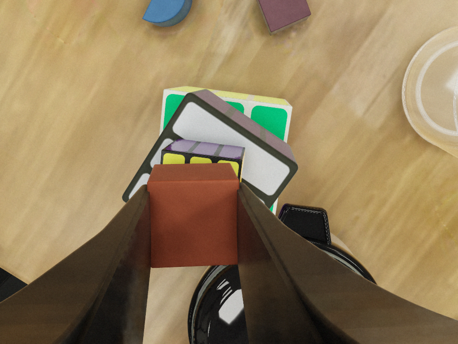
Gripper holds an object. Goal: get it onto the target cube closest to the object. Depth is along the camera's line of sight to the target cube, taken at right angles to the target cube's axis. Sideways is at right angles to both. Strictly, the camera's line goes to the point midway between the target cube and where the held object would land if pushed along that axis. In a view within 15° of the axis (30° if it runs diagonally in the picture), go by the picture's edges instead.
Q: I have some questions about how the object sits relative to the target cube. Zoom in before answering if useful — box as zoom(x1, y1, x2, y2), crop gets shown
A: zoom(100, 120, 260, 280)
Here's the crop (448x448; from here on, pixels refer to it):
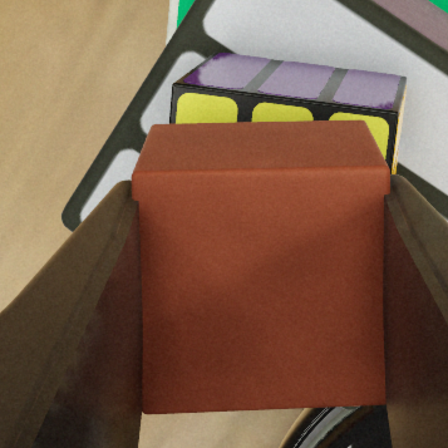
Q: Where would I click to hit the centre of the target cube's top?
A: [273, 207]
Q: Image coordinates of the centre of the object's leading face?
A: [261, 224]
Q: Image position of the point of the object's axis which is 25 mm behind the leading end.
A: [264, 291]
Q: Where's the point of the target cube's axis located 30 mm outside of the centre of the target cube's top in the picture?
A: [231, 284]
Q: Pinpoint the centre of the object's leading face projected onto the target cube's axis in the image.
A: [264, 223]
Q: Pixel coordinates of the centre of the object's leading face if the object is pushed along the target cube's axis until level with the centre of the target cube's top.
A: [269, 209]
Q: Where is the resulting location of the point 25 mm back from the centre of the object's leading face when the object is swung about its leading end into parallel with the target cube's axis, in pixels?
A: [223, 293]
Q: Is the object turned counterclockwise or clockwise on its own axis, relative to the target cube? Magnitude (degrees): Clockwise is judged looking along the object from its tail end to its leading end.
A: counterclockwise, 7°
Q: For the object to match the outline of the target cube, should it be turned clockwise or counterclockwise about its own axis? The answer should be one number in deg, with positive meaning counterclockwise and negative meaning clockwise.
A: -7
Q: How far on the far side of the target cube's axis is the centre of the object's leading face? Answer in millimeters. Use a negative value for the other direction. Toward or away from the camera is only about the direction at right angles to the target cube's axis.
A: 0.4
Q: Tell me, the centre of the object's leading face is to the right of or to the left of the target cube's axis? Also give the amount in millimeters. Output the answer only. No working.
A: left, 0.3 mm
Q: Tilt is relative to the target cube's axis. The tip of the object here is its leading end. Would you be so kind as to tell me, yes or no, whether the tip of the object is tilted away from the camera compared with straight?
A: Yes
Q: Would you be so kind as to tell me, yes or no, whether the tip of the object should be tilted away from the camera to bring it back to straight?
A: No
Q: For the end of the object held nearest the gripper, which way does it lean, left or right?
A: right
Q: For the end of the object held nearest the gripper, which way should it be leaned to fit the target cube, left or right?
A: left
